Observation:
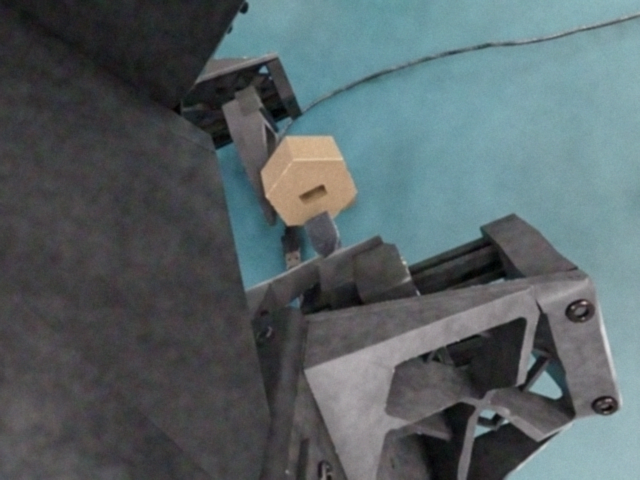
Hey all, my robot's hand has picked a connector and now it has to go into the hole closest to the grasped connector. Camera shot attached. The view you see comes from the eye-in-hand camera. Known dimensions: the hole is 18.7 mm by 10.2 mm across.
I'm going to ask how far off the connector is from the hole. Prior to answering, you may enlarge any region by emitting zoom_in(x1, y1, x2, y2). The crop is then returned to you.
zoom_in(260, 140, 380, 260)
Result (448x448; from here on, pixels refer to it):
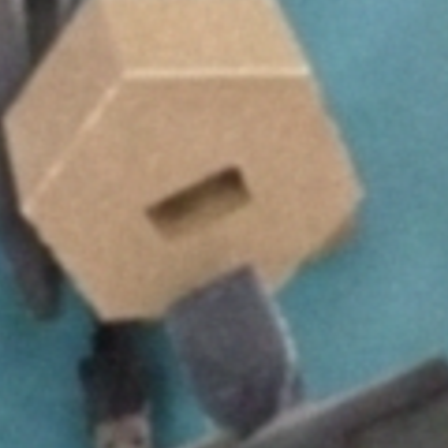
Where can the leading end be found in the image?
(214, 296)
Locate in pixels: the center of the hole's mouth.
(199, 204)
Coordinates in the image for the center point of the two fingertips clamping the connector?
(268, 438)
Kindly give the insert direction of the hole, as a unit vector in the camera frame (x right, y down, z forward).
[-0.24, -0.71, 0.66]
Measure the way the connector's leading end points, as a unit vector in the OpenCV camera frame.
[-0.29, -0.77, 0.57]
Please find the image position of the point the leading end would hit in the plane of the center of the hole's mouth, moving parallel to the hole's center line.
(187, 216)
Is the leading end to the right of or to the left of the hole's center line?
Left
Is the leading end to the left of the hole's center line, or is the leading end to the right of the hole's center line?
Left
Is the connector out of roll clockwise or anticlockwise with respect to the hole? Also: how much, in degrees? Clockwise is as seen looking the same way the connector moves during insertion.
2° anticlockwise
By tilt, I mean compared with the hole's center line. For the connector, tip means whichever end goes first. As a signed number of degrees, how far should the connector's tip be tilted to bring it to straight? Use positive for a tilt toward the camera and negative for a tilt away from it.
-6°
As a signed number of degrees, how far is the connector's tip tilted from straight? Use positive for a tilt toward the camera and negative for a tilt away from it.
+6°
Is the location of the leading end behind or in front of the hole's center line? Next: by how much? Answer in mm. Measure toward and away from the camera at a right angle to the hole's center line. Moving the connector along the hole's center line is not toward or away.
2 mm behind
